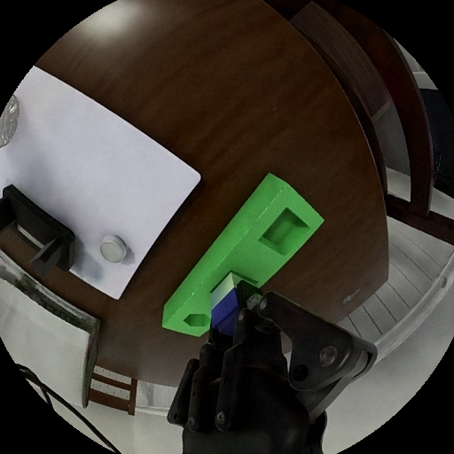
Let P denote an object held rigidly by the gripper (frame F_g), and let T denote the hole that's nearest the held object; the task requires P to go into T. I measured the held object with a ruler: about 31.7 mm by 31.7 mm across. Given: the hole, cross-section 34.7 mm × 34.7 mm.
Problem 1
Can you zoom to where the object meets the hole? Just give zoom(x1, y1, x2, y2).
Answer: zoom(190, 230, 290, 330)
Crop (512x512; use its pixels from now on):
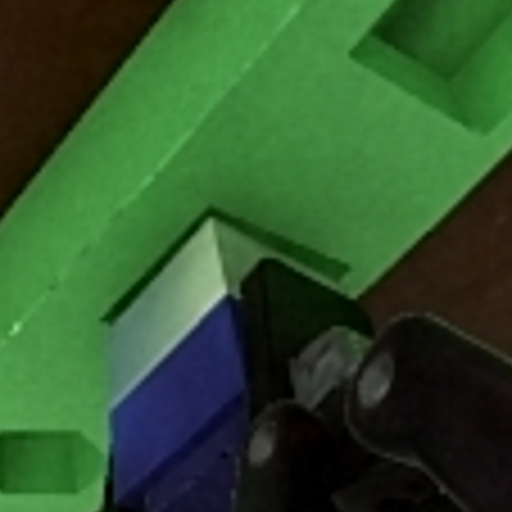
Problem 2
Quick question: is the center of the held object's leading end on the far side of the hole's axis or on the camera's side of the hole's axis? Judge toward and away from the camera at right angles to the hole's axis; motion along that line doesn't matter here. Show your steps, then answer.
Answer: Leading end at [227, 311], hole at [226, 296]
Gap along the axis ≈ 5.4 mm
Pushed straight in, it lands at [222, 289]
Its miss has a component of 7.6 px towards the camera
Scale that way ≈ 3.4 px/mm
Offset = 7.6 / 3.4 = 2.2 mm
=> Camera's side
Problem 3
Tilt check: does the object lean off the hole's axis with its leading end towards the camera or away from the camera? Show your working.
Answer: If it were straight, the object would be seen about 51° from end-on
It's seen about 43° from end-on
Its back end leans 51 - 43 = 8° towards the camera, so its leading end points away from the camera
=> Away
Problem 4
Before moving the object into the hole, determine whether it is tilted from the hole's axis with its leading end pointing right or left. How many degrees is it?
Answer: Right, 1°
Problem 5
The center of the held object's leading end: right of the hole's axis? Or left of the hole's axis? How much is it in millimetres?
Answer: Left, 0.6 mm
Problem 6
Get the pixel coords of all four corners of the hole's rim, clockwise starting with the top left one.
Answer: [209, 205], [353, 266], [241, 368], [98, 320]
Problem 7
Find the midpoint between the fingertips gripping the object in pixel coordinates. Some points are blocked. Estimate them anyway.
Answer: [235, 361]
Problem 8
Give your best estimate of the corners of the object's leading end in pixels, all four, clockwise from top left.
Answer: [210, 214], [348, 286], [241, 390], [105, 331]
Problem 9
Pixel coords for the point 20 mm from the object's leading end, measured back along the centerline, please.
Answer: [243, 390]
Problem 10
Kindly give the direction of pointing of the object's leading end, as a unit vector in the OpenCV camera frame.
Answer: [-0.10, -0.36, 0.93]
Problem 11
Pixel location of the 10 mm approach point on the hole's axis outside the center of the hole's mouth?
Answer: [236, 336]
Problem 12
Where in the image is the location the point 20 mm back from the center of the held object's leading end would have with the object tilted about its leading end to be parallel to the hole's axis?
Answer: [247, 399]
